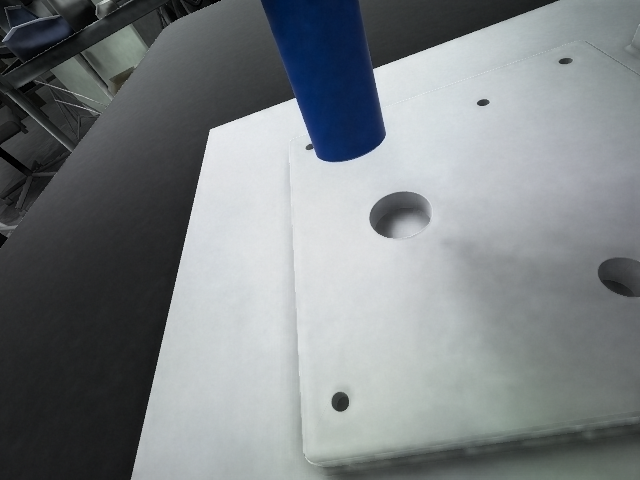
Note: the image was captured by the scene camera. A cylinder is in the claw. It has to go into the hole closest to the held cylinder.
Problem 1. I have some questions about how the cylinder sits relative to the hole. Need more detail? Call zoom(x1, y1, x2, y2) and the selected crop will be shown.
zoom(130, 0, 500, 370)
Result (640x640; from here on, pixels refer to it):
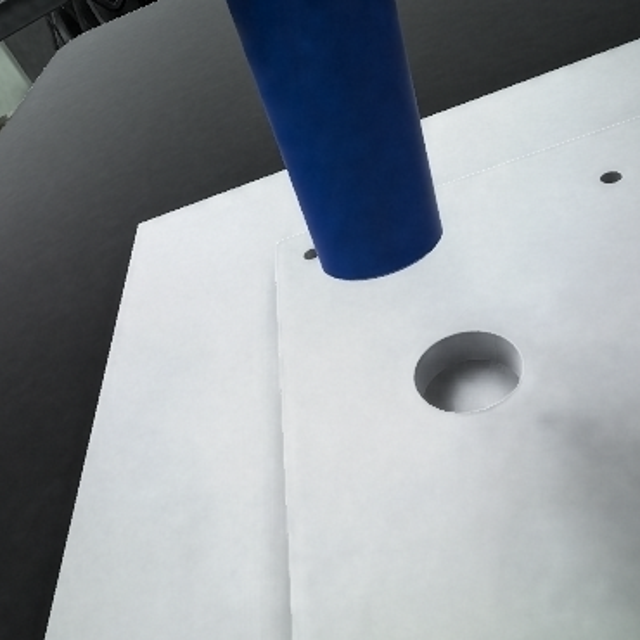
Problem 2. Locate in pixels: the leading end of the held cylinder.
[381, 249]
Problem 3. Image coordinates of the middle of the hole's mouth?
[466, 369]
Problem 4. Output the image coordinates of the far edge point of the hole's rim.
[456, 333]
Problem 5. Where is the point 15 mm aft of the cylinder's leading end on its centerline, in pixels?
[347, 129]
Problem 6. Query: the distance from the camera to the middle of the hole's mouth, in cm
9.5 cm
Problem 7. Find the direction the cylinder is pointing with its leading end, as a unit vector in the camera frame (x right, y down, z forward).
[0.31, 0.73, 0.60]
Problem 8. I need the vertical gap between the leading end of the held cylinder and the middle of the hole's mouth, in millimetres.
27.5
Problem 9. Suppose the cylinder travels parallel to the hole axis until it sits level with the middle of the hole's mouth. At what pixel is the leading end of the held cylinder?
[421, 383]
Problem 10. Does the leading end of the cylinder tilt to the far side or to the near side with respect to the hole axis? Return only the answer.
Near side
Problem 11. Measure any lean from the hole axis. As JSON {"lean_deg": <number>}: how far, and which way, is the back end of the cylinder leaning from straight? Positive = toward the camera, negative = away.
{"lean_deg": -12}
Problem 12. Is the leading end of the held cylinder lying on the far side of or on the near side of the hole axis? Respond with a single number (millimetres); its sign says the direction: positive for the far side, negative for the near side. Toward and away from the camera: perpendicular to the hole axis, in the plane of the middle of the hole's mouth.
-0.5
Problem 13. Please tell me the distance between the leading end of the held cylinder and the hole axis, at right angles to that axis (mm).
7.7
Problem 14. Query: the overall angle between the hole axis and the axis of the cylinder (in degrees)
12
